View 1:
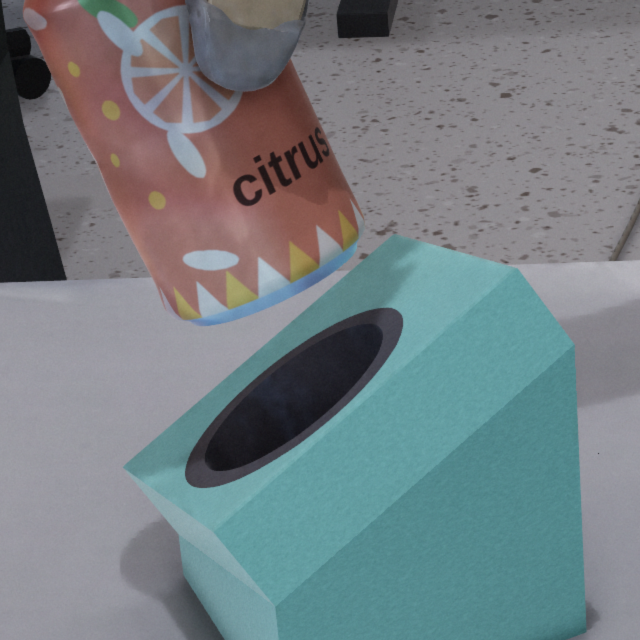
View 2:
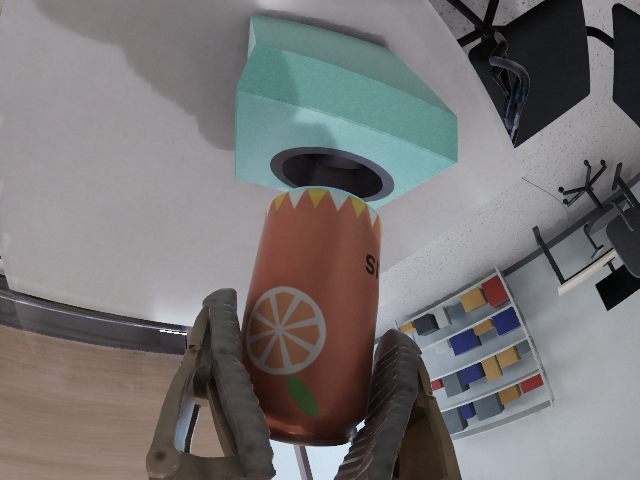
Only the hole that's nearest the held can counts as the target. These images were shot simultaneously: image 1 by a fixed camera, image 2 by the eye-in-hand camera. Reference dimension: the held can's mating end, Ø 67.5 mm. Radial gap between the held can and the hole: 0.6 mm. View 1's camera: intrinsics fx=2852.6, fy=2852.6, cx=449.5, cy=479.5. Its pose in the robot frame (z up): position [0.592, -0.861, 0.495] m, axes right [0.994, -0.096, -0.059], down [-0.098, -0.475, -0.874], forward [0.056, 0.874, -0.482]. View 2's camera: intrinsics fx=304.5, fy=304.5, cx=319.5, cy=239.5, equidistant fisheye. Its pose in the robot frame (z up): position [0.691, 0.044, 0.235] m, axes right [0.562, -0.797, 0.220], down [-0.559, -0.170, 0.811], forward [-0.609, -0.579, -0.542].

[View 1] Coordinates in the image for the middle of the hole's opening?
(293, 396)
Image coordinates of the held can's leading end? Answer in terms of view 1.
(275, 286)
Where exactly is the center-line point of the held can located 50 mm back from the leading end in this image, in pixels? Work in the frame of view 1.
(206, 140)
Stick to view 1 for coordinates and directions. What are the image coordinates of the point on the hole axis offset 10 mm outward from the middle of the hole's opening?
(273, 372)
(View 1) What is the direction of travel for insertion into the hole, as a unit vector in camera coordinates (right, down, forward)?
[0.58, 0.74, 0.35]
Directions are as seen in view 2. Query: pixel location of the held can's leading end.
(324, 212)
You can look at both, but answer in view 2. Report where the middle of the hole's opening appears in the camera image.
(331, 179)
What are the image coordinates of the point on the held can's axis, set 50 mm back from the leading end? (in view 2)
(312, 296)
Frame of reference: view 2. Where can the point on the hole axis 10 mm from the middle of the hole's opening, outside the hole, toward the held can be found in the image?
(328, 192)
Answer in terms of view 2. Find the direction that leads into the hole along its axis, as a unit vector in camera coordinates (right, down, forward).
[0.19, -0.96, 0.20]
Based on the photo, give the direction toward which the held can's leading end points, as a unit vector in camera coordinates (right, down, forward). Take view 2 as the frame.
[0.13, -0.90, 0.41]
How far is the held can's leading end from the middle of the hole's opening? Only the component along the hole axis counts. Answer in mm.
29 mm
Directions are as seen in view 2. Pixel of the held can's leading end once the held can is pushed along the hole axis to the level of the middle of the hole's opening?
(333, 167)
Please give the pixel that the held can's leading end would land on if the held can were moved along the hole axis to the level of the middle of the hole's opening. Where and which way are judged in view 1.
(331, 357)
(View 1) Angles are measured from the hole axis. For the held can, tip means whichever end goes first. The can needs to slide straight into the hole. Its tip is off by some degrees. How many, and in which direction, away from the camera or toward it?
2 degrees, toward the camera.
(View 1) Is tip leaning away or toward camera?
toward
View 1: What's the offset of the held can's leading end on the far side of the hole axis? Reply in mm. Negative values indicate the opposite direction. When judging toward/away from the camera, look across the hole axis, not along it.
7
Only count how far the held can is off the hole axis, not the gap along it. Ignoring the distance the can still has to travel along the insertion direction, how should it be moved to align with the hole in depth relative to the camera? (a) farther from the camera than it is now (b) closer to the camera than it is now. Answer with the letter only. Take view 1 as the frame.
b
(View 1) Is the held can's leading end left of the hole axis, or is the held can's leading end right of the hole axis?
Right
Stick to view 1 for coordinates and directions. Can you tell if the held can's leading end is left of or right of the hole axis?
Right
